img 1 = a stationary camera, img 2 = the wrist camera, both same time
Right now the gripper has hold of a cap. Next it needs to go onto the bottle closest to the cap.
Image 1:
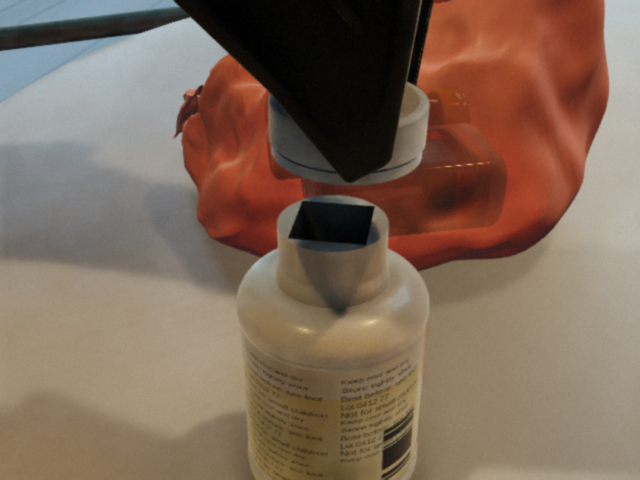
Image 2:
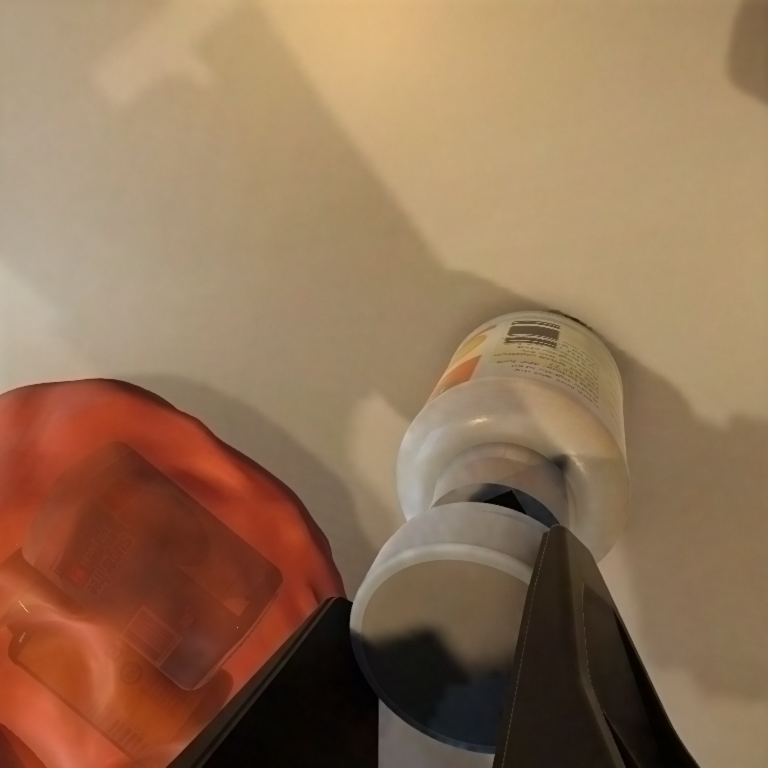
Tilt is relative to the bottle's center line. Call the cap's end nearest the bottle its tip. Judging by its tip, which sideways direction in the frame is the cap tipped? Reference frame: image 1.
Left

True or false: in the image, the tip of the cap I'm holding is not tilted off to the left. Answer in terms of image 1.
False

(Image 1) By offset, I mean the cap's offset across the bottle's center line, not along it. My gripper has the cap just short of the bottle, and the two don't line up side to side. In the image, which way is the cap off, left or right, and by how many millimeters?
Right, 3.5 mm

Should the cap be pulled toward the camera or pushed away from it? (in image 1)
pushed
